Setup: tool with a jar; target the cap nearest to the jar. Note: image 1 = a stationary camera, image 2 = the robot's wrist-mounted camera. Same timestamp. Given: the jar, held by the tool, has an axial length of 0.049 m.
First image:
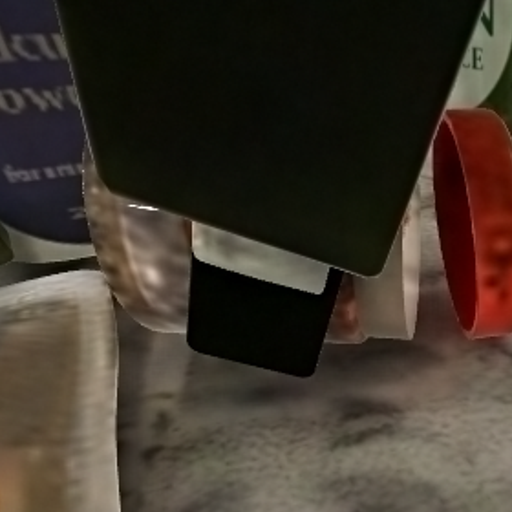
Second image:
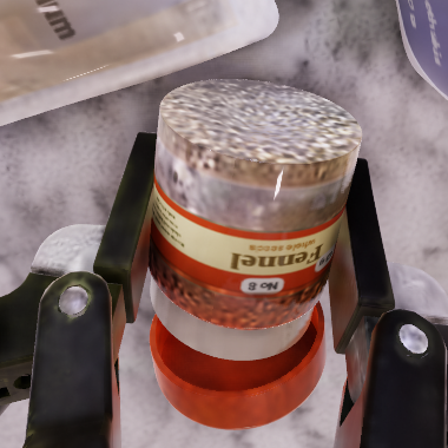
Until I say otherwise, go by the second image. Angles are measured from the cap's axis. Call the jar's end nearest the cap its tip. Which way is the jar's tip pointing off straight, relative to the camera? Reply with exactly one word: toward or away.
away
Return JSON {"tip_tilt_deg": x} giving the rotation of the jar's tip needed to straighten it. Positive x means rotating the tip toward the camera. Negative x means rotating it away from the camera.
{"tip_tilt_deg": 4}
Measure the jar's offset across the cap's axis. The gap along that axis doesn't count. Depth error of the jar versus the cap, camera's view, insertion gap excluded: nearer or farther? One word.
farther
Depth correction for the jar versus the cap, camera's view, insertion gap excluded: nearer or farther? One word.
nearer
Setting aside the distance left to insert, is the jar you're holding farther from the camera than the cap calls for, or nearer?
Farther
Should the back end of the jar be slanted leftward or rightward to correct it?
It should be slanted leftward.
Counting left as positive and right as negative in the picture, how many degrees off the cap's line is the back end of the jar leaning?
-14°
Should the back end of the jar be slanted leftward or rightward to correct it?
It should be slanted leftward.
